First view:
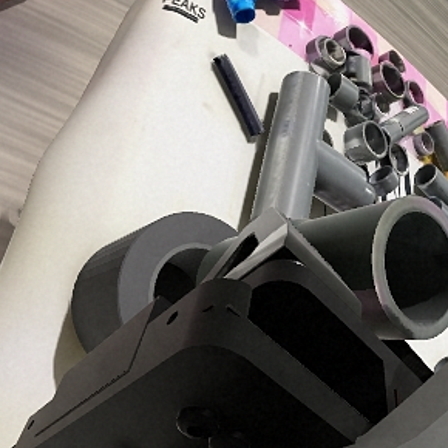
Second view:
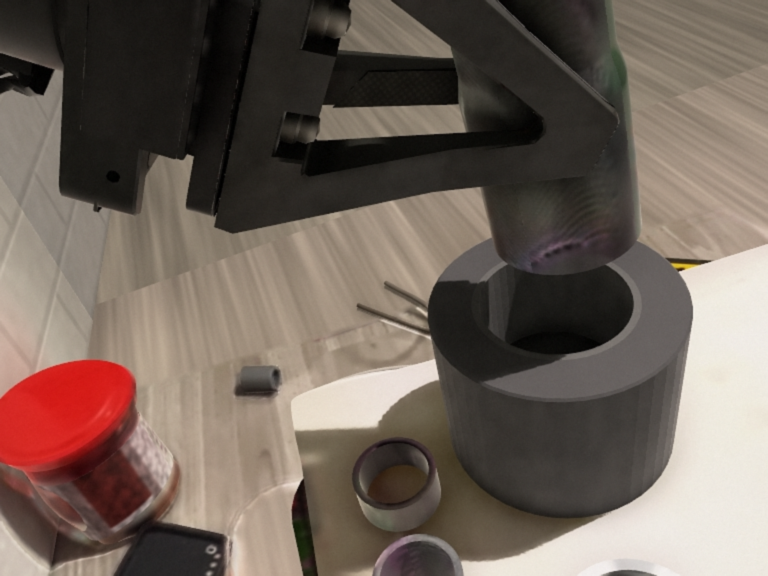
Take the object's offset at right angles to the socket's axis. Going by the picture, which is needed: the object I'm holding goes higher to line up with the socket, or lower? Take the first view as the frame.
lower
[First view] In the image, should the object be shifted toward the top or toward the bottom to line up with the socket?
Toward the bottom
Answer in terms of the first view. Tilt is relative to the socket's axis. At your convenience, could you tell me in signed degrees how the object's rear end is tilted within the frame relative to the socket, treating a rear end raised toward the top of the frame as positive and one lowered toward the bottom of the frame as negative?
-2°
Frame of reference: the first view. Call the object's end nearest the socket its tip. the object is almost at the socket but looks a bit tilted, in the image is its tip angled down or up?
its tip is angled up.
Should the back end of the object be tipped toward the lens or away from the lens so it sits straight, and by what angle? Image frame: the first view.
Away from the lens, 7°
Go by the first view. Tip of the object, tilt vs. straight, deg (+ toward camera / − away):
-7°
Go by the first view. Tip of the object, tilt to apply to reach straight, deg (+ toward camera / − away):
7°
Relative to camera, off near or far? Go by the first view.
Far
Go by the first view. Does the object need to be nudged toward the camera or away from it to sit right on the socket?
Toward it
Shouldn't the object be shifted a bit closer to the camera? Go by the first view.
Yes
